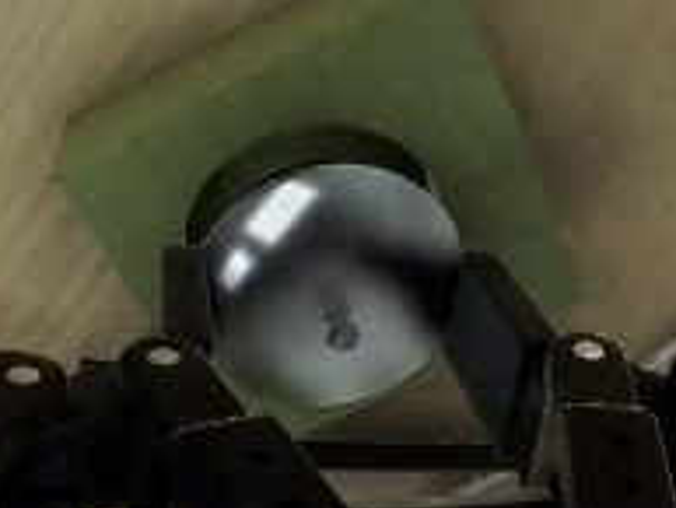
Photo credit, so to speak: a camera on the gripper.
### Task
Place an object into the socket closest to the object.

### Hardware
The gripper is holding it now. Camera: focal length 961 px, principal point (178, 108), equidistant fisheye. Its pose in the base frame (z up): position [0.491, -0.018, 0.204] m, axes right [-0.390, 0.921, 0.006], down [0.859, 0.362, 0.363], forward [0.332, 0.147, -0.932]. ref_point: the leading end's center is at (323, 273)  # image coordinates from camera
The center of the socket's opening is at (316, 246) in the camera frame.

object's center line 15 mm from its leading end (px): (336, 315)
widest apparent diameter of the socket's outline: 266 px
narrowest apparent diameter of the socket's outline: 228 px
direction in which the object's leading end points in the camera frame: [-0.02, -0.34, 0.94]
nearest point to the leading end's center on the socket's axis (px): (328, 293)
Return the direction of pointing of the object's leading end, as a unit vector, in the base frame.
[0.03, 0.00, -1.00]
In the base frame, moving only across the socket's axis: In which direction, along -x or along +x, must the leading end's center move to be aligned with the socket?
+x
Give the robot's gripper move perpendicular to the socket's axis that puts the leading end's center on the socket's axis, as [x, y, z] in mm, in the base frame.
[3.7, 3.1, 0.0]
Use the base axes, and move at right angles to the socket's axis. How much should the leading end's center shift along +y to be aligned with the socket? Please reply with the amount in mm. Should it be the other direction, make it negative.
+3.1
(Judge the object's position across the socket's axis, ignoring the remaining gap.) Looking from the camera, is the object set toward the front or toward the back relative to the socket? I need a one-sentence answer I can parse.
It is set toward the front.
